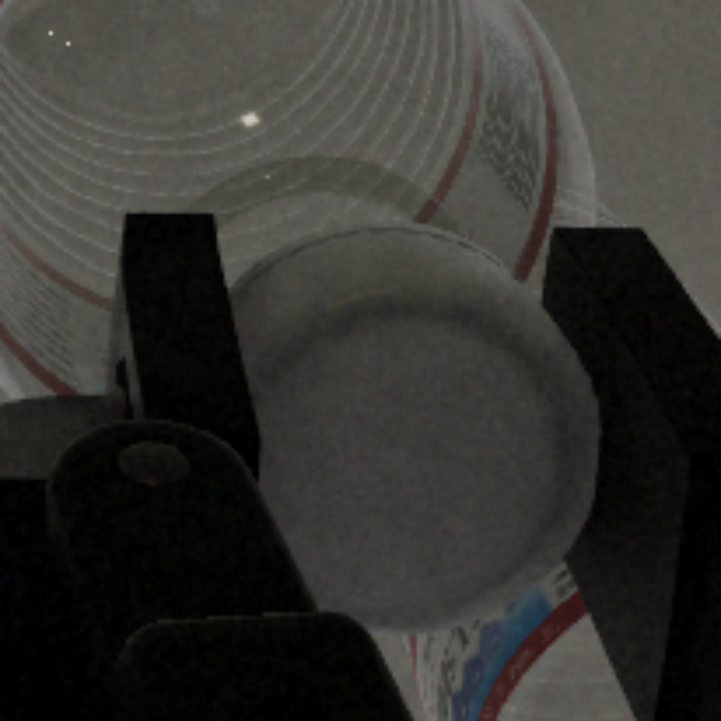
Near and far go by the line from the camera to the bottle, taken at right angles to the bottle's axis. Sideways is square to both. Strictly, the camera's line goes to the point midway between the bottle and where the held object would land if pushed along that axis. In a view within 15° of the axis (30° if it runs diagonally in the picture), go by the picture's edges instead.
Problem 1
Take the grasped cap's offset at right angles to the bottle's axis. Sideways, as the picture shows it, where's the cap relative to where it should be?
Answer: Too far right

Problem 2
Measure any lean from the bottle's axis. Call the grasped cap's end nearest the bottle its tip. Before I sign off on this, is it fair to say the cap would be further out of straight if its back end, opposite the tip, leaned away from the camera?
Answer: No

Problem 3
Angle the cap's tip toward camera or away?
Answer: toward

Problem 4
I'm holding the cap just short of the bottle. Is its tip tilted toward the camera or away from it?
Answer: Away from the camera.
